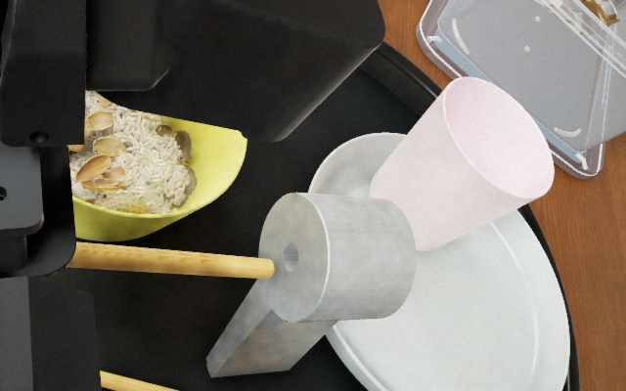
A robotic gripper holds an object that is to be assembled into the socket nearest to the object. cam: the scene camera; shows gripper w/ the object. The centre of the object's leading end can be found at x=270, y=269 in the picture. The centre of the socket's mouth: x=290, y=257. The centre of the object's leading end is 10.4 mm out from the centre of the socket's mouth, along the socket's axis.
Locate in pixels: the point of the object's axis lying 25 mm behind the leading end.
x=211, y=264
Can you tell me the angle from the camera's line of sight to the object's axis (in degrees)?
54
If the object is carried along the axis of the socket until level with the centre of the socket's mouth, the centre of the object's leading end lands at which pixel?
x=294, y=269
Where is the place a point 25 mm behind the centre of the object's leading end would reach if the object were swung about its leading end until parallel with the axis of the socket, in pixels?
x=207, y=269
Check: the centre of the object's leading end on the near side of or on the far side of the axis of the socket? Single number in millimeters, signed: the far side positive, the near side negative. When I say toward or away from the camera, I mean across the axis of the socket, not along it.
-2.5
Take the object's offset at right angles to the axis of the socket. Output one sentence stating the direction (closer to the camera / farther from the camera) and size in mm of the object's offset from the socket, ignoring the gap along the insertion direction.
The object is 2.5 mm closer to the camera.
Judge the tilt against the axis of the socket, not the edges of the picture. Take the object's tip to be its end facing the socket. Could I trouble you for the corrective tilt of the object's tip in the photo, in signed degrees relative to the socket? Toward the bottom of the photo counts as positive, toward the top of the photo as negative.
-4°
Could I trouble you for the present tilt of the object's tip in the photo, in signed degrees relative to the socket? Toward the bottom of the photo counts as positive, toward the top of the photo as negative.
+4°
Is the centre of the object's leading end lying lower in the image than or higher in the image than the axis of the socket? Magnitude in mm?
4.4 mm lower
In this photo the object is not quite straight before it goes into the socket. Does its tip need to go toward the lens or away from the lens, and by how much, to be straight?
Toward the lens, 5°
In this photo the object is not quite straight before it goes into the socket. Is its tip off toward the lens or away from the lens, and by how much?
Away from the lens, 5°
